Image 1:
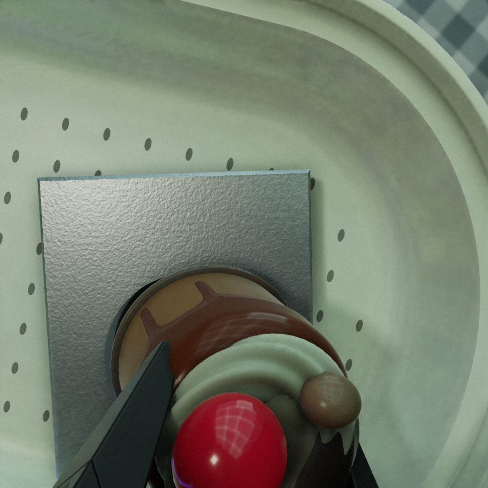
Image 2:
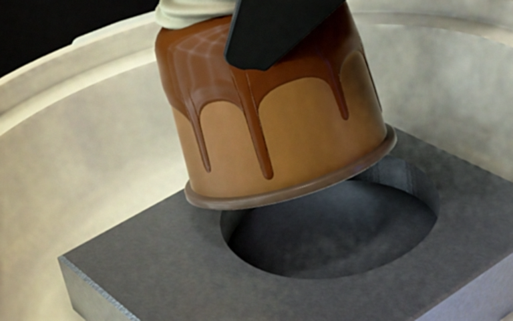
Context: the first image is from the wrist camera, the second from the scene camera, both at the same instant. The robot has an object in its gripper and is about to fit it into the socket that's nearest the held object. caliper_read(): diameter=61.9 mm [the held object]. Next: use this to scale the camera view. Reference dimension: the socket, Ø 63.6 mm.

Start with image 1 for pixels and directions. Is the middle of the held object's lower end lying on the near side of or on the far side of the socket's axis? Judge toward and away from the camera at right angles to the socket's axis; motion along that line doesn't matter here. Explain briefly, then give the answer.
Image 1: leading end at [208, 356], socket at [192, 360]
Image 2: leading end at [291, 168], socket at [328, 208]
Let g be the gap along the axis, d the offset away from image 1's camera, and s the offset to the right in image 1
s ≈ 4.8 mm
In image 1 it looks -2.9 mm out along the axis: 0.34 g + 0.94 d - 0.04 s = -2.9
In image 2 it looks 12.8 mm out along the axis: 0.82 g + 0.17 d + 0.55 s = 12.8
Solving: g = 14.0 mm, d = -8.0 mm
=> near side
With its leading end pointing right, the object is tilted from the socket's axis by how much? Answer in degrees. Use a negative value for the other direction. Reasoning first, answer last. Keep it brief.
Leading end at [208, 356]
50 mm back along its center line: [259, 433]
If it were straight, that would be at [189, 427]
The difference has a component of 69.8 px right
At about 4.41 px/mm, that's 69.8 / 4.41 = 15.8 mm
Its rear end leans asin(15.8 / 50) = 18° that way, so its leading end points left
=> -18
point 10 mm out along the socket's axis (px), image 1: [189, 369]
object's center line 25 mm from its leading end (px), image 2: [266, 86]
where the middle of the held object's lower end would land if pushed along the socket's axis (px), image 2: [297, 208]
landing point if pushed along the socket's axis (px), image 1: [211, 343]
